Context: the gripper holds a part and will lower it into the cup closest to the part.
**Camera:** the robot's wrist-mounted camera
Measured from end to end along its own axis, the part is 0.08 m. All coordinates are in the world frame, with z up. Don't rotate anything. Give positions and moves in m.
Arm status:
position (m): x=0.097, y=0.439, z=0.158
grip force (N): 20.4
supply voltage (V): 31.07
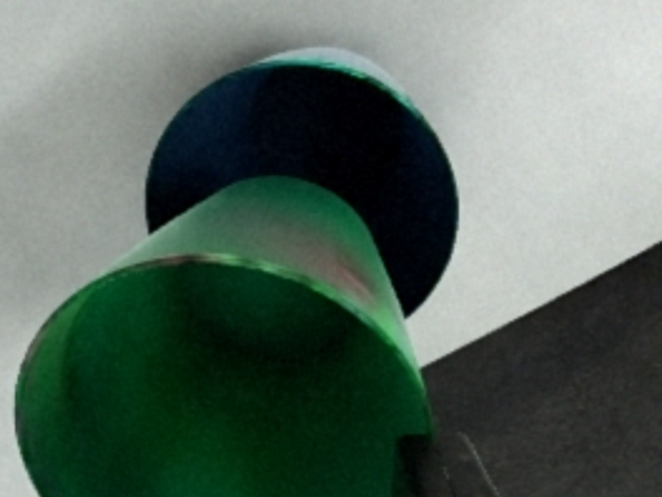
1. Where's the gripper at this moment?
x=0.097, y=0.439, z=0.158
